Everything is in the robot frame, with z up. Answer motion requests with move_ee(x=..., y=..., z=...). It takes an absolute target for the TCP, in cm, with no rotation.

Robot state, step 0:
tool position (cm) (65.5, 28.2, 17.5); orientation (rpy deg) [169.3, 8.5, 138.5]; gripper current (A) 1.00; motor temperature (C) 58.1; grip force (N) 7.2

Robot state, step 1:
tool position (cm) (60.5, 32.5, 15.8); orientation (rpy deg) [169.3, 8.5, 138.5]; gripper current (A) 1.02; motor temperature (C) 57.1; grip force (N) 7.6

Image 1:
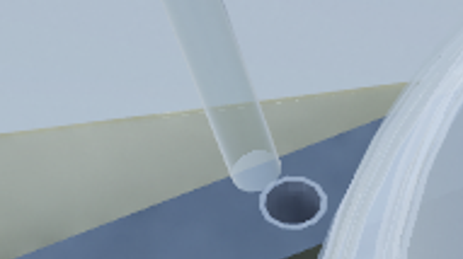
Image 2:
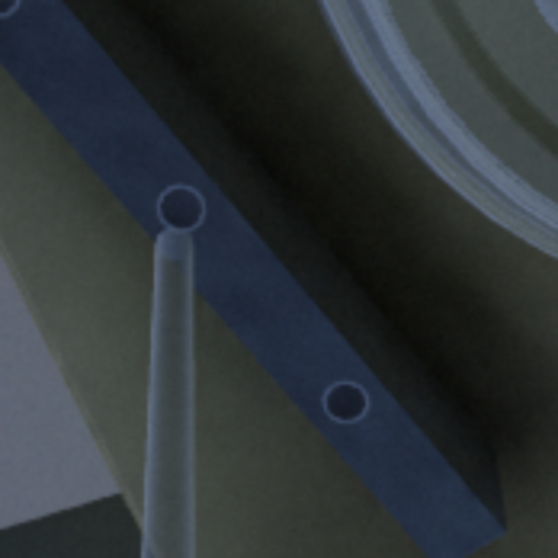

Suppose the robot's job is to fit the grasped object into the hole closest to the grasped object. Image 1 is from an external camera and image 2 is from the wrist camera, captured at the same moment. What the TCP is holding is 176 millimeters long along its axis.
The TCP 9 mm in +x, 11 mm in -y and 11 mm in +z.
move_ee(x=61.4, y=31.4, z=16.9)
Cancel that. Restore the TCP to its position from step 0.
move_ee(x=65.5, y=28.2, z=17.5)
